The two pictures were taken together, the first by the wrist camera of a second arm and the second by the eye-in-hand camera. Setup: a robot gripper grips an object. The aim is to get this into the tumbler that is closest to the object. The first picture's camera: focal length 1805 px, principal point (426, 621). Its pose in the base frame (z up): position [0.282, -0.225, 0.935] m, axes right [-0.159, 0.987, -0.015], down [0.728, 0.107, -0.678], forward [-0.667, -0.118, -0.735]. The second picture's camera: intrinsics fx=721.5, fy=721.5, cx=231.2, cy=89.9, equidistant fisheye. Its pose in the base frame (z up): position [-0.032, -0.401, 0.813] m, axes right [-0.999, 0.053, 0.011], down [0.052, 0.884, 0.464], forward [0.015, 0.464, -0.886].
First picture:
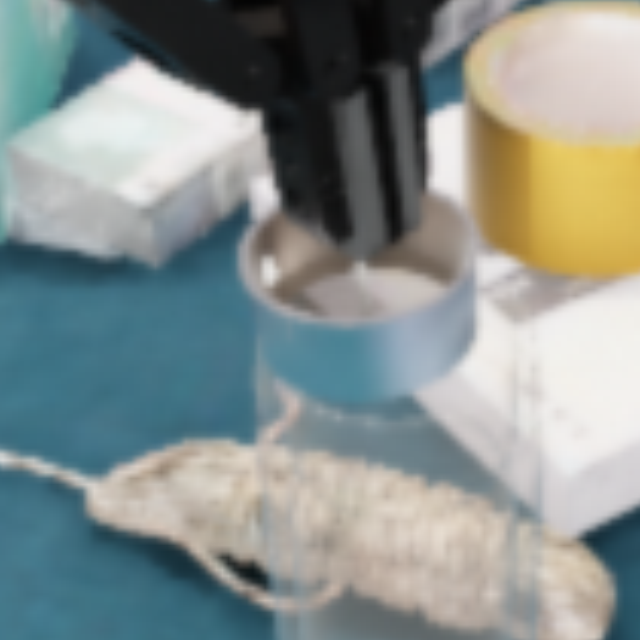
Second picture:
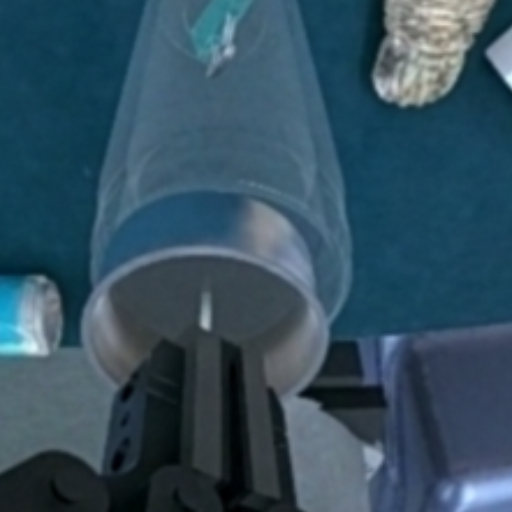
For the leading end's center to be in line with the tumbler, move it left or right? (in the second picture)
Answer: Right

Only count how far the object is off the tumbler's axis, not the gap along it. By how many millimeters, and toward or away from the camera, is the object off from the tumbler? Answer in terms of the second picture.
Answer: 5.3 mm toward the camera.

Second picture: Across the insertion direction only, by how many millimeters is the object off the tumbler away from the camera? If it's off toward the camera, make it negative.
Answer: -5.3 mm

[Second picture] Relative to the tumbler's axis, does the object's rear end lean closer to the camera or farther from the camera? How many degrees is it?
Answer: Closer, 3°

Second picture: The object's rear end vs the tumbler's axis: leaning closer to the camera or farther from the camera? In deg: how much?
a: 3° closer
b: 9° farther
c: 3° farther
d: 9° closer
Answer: a
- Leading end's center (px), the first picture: (368, 330)
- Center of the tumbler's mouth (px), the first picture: (396, 334)
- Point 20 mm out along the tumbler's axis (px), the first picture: (393, 258)
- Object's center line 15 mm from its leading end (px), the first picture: (362, 273)
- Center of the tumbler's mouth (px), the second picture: (221, 286)
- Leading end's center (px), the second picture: (207, 277)
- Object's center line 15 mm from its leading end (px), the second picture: (205, 322)
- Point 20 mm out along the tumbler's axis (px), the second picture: (221, 349)
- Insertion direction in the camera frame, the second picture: [-0.01, -0.46, 0.89]
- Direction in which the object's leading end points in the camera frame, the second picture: [0.00, -0.42, 0.91]
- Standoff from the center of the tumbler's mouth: 2.8 mm
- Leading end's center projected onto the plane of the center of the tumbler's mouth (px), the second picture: (207, 269)
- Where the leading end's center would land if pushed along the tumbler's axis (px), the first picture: (369, 340)

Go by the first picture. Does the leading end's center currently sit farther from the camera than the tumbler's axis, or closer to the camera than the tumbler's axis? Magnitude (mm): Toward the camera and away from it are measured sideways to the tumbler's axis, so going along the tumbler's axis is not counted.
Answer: Closer, 1.7 mm

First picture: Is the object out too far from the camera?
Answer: No
